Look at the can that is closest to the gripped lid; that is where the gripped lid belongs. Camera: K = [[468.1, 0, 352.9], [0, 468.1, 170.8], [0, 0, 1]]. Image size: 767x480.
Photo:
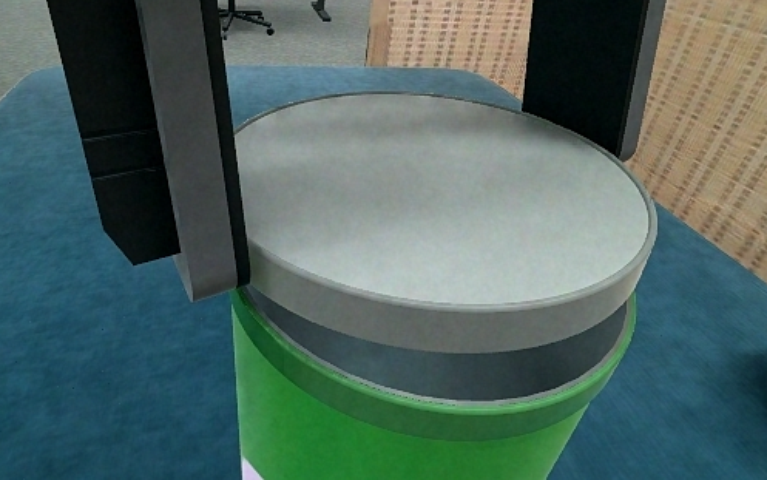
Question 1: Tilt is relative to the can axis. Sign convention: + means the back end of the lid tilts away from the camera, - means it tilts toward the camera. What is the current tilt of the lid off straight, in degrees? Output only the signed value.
+2
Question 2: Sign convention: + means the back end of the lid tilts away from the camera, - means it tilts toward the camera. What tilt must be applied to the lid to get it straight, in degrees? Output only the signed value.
-2
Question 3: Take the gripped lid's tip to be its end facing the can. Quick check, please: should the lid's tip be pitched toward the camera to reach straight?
No
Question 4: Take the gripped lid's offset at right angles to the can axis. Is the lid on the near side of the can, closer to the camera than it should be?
No
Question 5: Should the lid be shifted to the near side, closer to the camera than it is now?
Yes
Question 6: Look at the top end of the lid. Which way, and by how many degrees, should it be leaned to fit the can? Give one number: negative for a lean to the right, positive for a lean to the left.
-3°
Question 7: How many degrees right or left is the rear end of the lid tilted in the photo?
3° left.
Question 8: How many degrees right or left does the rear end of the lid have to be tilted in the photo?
3° right.
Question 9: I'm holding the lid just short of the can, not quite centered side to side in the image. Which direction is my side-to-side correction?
Rightward.
